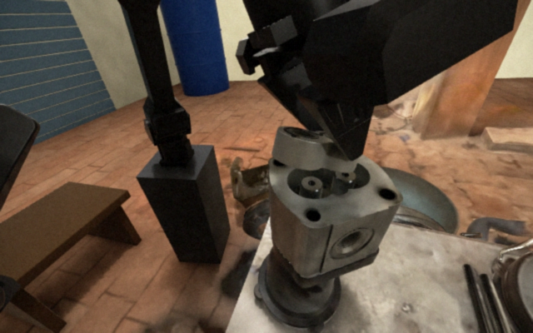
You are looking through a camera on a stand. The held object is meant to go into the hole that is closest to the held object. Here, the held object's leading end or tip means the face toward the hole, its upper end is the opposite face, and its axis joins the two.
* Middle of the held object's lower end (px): x=313, y=161
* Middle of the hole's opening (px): x=328, y=176
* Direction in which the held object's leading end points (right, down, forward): [-0.21, 0.90, 0.37]
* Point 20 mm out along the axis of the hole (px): x=332, y=158
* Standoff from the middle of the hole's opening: 16.2 mm
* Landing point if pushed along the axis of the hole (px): x=311, y=175
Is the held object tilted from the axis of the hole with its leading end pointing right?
No
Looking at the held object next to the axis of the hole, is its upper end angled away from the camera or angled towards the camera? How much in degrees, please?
Away, 19°
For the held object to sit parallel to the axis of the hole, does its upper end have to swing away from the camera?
No
